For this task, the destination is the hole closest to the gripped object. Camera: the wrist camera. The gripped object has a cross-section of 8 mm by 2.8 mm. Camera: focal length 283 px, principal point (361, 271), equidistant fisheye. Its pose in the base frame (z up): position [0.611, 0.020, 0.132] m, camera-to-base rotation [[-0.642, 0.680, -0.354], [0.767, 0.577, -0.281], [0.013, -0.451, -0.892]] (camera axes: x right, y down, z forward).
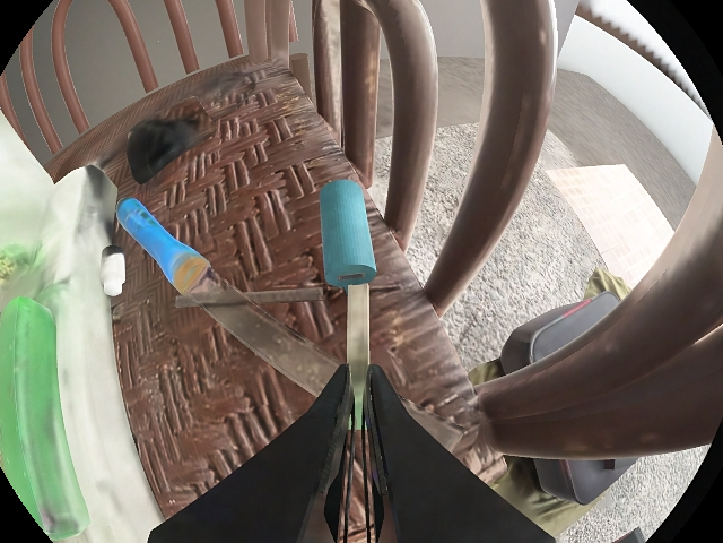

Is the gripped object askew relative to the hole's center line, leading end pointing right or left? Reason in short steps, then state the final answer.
Leading end at (358, 285)
50 mm back along its center line: (358, 413)
If it were straight, that would be at (376, 411)
The difference has a component of 18.1 px left
At about 2.81 px/mm, that's 18.1 / 2.81 = 6.4 mm
Its back end leans asin(6.4 / 50) = 7° that way, so its leading end points right
So: Right
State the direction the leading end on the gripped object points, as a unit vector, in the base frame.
[-0.77, -0.64, 0.01]
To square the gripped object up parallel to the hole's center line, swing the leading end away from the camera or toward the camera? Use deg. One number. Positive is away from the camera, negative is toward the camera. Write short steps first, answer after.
If it were straight, the gripped object would be seen about 66° from end-on
It's seen about 66° from end-on
Its back end leans 66 - 66 = 0°
So: 0
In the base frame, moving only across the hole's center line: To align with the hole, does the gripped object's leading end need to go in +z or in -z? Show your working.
Move right ≈ -2.5 mm, along [-0.74, 0.68, 0.05]
Move away from the camera ≈ -2.4 mm, along [-0.03, 0.03, -1.00]
z: -2.5 × 0.05 + -2.4 × -1.0 = 2.3 mm
So: +z
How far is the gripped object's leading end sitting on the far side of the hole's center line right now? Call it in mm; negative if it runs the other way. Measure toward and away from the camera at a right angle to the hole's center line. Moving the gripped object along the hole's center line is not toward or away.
2.4
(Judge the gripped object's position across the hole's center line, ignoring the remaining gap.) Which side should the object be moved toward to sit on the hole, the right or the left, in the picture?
left
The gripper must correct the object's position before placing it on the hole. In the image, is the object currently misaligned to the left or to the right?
To the right
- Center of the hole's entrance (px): (350, 276)
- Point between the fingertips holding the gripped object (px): (357, 379)
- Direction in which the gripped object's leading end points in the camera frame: [0.00, -0.90, 0.45]
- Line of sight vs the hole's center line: 64°
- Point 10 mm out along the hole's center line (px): (353, 299)
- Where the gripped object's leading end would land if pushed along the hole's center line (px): (357, 278)
